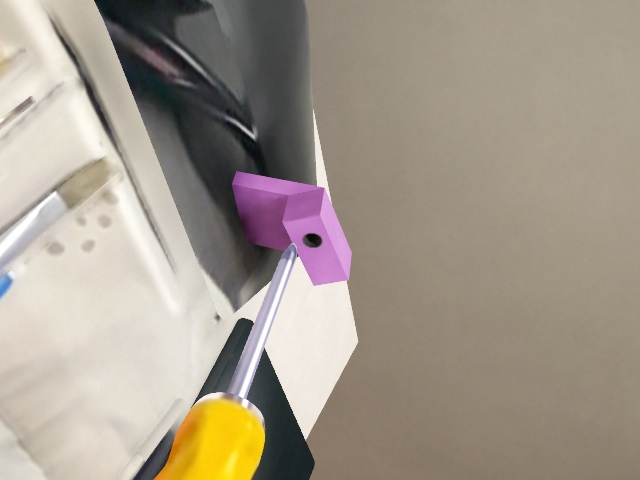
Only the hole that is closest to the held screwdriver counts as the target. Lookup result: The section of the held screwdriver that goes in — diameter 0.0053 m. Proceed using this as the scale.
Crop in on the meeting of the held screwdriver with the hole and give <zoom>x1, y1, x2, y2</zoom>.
<zoom>240, 200, 340, 300</zoom>
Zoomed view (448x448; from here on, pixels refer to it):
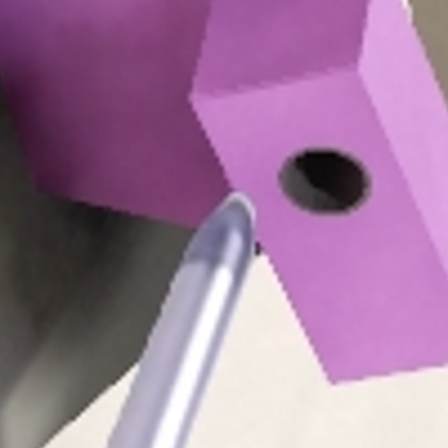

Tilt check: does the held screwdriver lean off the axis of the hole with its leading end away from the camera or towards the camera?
Away

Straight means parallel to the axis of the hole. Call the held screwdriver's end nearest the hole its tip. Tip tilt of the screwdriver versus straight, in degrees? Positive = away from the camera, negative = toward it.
+8.8°

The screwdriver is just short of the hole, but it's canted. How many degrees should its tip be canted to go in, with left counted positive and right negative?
+5.3°

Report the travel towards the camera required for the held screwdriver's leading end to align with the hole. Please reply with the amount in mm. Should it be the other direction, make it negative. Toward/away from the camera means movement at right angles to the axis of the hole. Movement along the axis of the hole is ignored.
2.6

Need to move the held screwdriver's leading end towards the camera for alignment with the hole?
Yes
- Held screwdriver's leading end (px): (240, 204)
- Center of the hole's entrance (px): (325, 181)
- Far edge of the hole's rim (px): (319, 211)
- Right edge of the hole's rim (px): (365, 189)
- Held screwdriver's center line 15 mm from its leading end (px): (200, 307)
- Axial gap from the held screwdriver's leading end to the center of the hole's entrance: 1.7 mm
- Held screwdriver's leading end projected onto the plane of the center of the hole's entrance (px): (243, 190)
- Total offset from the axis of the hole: 6.9 mm
